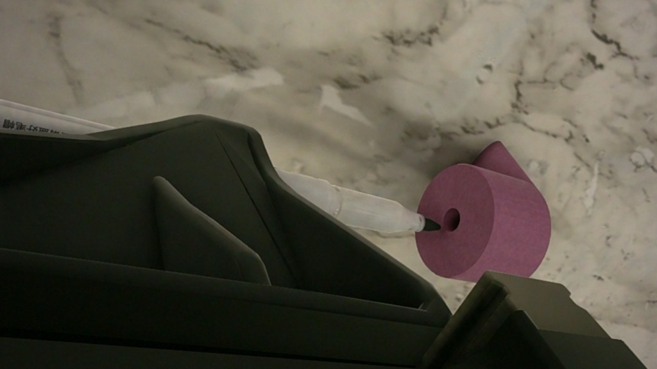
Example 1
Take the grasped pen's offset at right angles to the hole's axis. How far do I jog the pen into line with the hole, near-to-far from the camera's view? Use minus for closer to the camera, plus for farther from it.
-3.2 mm
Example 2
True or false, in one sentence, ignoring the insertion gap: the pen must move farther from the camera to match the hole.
False, it must not move farther from the camera.
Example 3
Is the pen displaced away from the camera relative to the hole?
Yes
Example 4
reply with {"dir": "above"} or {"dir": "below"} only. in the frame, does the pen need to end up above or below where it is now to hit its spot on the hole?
{"dir": "above"}
